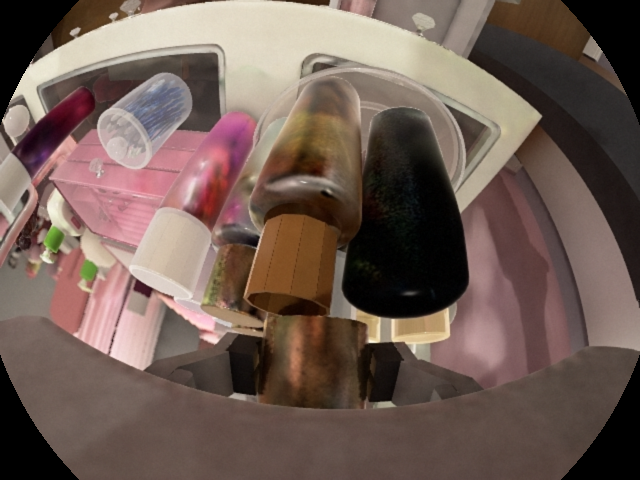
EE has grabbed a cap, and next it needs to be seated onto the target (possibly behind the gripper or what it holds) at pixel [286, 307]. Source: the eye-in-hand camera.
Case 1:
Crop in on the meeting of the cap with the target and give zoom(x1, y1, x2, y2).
zoom(210, 250, 440, 480)
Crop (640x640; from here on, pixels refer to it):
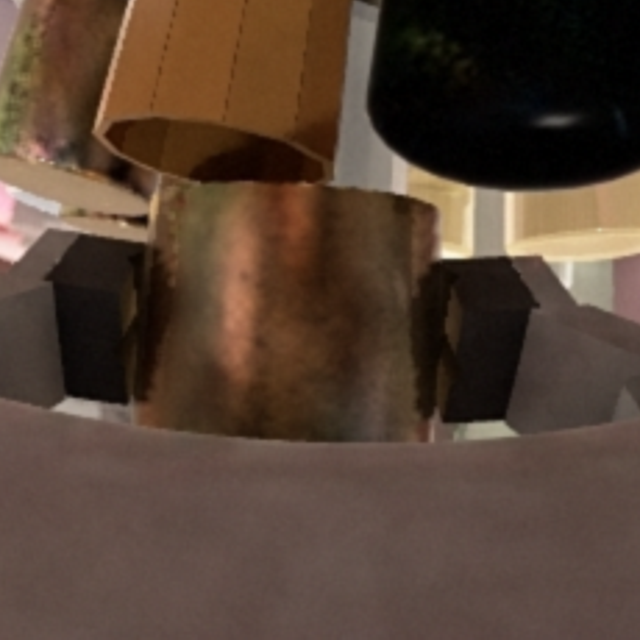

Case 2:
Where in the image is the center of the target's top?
[214, 160]

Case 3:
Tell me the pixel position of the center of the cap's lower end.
[296, 212]

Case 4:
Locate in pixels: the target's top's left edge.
[94, 139]

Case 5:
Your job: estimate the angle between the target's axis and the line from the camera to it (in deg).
75°

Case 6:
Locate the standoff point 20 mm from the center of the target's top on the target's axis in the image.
[190, 302]

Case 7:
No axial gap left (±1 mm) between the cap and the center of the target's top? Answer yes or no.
no

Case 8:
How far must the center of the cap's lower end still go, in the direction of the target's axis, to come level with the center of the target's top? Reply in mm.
5.2 mm

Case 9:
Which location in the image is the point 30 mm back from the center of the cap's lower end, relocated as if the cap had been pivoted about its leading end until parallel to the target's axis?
[270, 424]

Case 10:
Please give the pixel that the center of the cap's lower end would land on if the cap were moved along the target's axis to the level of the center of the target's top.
[300, 177]

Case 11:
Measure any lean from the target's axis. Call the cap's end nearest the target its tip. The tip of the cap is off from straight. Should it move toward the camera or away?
away

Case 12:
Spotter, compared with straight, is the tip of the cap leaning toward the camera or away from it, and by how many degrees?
Toward the camera, 2°

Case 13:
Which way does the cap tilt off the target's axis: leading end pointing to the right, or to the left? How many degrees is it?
left, 3°

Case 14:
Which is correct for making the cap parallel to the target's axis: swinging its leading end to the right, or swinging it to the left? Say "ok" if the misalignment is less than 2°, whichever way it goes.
right
